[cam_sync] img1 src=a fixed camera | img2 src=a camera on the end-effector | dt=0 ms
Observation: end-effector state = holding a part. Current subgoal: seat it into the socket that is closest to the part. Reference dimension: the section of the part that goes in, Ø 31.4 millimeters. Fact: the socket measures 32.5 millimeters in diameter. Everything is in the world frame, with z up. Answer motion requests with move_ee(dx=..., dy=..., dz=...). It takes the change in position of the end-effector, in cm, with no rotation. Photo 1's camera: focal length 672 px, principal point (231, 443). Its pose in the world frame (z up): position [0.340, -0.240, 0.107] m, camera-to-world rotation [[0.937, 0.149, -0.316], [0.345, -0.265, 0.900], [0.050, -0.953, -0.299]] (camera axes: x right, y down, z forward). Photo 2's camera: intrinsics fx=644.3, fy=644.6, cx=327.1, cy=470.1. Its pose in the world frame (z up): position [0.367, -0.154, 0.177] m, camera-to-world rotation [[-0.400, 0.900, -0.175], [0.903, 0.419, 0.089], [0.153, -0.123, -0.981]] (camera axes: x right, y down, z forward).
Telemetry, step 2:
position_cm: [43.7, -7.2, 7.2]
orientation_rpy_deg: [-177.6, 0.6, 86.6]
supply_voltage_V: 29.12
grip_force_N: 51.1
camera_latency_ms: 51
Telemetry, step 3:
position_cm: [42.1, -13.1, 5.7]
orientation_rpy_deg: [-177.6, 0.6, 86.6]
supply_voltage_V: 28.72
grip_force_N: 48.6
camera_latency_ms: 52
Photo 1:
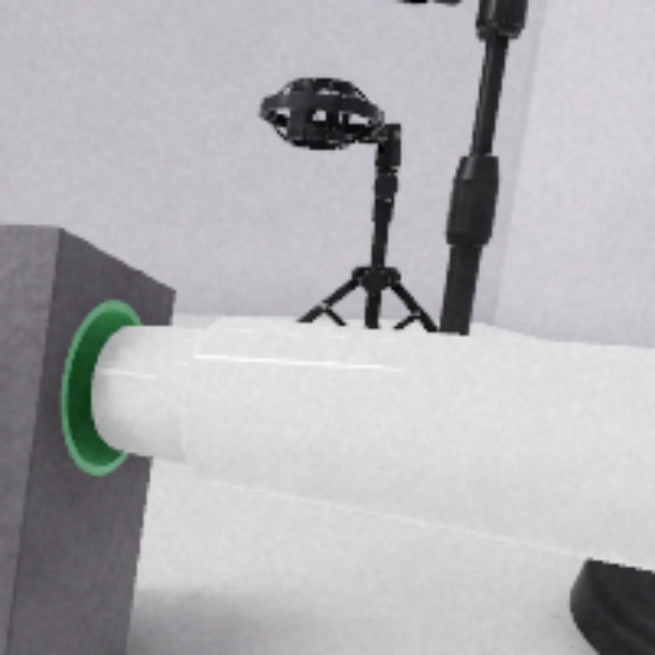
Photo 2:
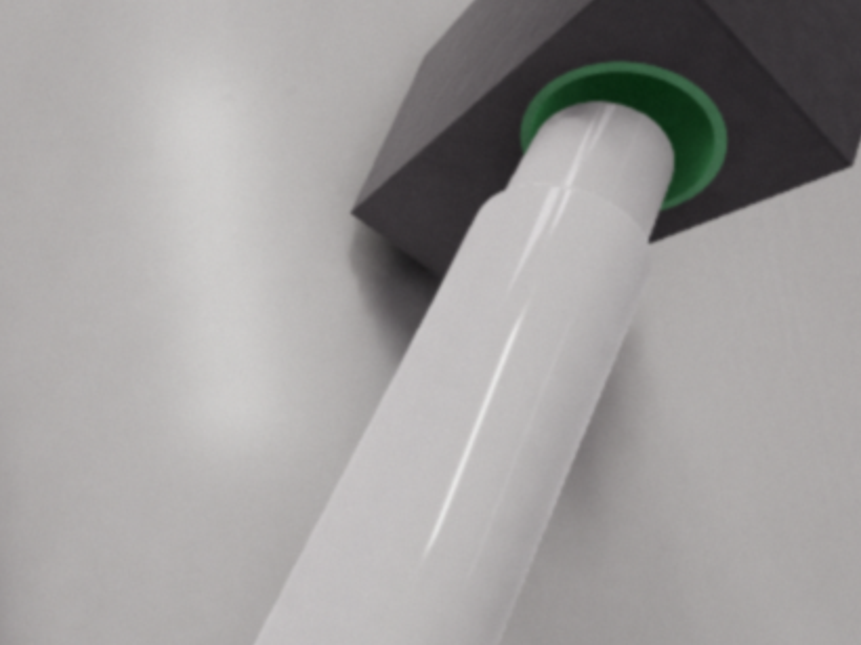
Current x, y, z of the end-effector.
[42.1, -13.1, 5.7]
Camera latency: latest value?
52 ms
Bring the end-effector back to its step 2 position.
move_ee(dx=1.6, dy=5.9, dz=1.5)
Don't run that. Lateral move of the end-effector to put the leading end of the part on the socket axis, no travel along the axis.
move_ee(dx=0.0, dy=0.2, dz=-0.1)
